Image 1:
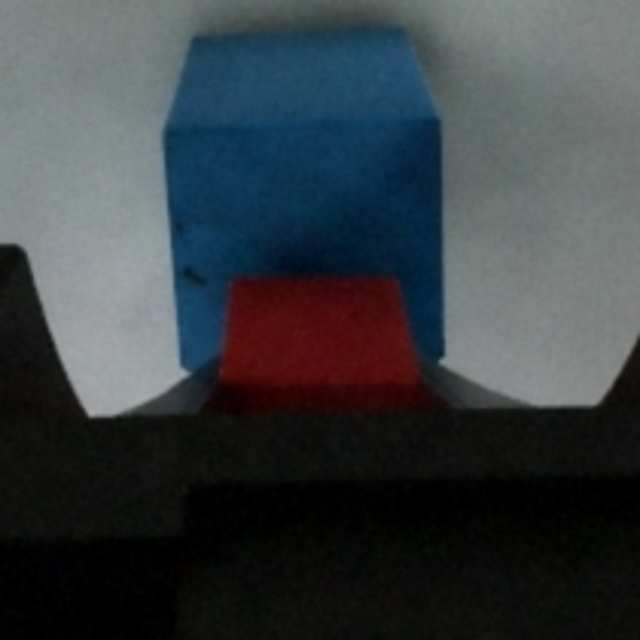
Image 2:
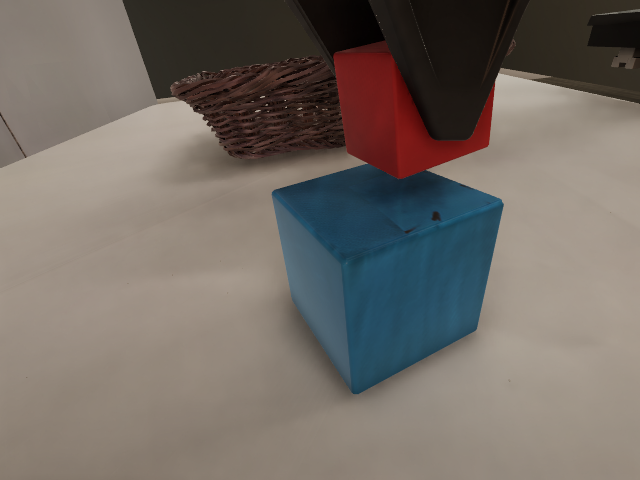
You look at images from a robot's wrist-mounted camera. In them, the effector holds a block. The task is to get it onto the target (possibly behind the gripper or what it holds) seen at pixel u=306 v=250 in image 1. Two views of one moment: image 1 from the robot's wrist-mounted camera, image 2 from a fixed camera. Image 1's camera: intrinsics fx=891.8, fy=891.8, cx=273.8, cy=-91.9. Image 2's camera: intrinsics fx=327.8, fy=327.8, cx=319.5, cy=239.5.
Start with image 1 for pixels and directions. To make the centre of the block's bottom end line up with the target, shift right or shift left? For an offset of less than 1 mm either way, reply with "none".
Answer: none
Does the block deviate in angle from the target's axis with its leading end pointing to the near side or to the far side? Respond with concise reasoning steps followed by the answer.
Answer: If it were straight, the block would be seen about 38° from end-on
It's seen about 34° from end-on
Its rear end leans 38 - 34 = 4° to the near side, so its leading end points to the far side
Answer: Far side
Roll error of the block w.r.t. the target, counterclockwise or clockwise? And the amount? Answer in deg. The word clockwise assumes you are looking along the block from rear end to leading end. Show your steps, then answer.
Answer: Across its leading end, its midline runs from (232, 356) to (396, 355)
Matched to the target, that would run from (232, 358) to (396, 352)
So it's rolled about 2° clockwise
Answer: Clockwise, 2°
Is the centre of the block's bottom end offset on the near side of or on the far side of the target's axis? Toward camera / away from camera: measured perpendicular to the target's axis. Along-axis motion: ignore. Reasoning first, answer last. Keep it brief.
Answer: Image 1: leading end at (314, 355), target at (306, 250)
Image 2: leading end at (412, 150), target at (374, 193)
Let g be the gap along the axis, d the offset away from image 1's camera, and s the offset to the right in image 1
s ≈ 0.5 mm
In image 1 it looks 17.0 mm out along the axis: 0.53 g + 0.85 d = 17.0
In image 2 it looks 12.2 mm out along the axis: 0.91 g + 0.23 d + 0.35 s = 12.2
Solving: g = 9.7 mm, d = 14.0 mm
Answer: Far side
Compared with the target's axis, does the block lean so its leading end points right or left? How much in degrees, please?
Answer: 0°
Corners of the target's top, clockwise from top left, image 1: (158, 128), (442, 116), (447, 366), (179, 376)
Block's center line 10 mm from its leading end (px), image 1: (316, 394)
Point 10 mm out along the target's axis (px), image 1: (308, 284)
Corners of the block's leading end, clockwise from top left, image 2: (346, 153), (422, 128), (490, 147), (399, 181)
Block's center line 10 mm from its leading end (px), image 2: (411, 116)
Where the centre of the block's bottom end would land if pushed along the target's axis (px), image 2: (411, 181)
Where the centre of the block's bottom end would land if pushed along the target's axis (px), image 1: (312, 319)
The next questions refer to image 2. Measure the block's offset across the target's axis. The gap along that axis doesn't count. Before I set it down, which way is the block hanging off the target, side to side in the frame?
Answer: Right
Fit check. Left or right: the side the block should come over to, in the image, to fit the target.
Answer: Left
